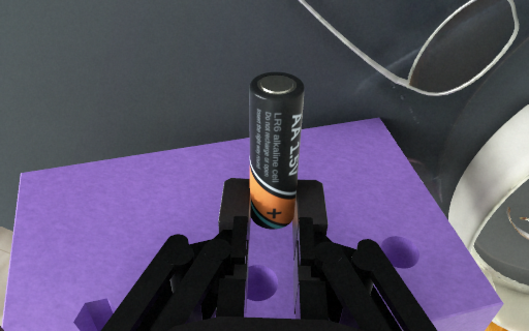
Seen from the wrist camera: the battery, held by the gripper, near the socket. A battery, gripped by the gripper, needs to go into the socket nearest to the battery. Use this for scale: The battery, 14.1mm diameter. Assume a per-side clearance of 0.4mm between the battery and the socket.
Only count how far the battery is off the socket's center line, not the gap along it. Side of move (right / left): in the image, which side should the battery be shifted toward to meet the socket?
Left
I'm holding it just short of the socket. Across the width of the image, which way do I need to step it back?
To the left.
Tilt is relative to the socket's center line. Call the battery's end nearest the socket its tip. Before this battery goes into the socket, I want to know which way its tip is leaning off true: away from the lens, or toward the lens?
Toward the lens
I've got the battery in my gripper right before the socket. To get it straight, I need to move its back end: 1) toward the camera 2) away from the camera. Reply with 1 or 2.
1
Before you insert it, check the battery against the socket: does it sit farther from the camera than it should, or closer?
Farther
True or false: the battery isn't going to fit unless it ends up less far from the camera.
True
